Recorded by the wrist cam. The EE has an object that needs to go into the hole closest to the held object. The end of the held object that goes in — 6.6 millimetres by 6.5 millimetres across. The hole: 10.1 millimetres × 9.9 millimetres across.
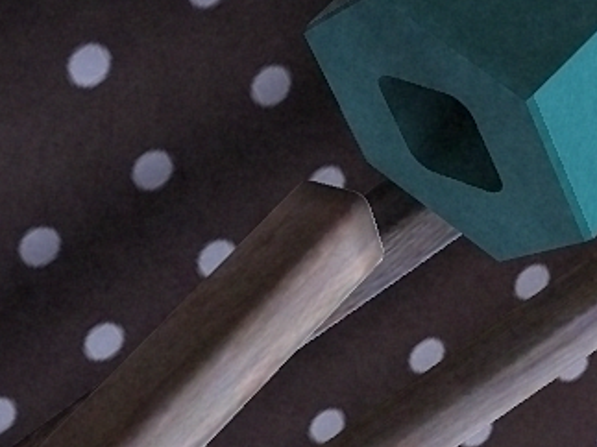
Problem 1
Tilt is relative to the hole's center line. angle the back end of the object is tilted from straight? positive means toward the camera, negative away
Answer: +11°
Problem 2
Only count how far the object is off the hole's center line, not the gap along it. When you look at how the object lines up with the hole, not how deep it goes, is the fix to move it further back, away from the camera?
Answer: Yes
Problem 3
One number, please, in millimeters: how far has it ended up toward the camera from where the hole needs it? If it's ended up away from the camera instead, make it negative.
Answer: +3.2 mm
